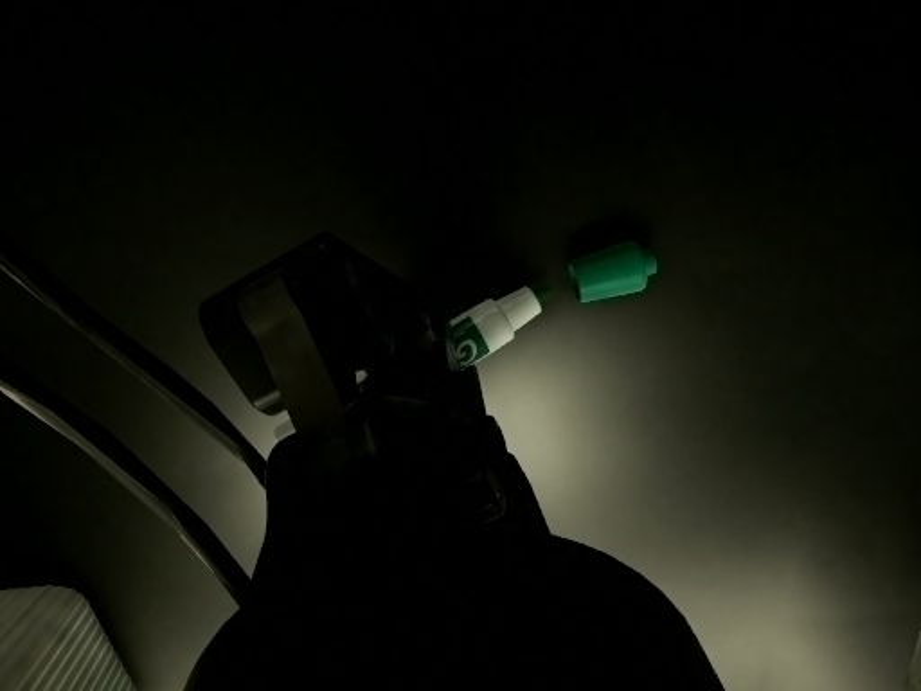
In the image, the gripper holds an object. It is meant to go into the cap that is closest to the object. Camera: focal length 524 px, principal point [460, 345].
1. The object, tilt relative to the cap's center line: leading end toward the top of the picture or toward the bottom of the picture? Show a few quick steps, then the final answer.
Leading end at [549, 289]
30 mm back along its center line: [480, 331]
If it were straight, that would be at [471, 310]
The difference has a component of 22.4 px toward the bottom of the picture
At about 2.69 px/mm, that's 22.4 / 2.69 = 8.3 mm
Its rear end leans asin(8.3 / 30) = 16° that way, so its leading end points toward the top of the picture
Answer: up
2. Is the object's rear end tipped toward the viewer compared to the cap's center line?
yes
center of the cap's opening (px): [574, 282]
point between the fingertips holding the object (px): [434, 352]
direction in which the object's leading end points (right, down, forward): [0.85, -0.52, 0.07]
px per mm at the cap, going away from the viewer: 0.4
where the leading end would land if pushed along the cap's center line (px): [573, 282]
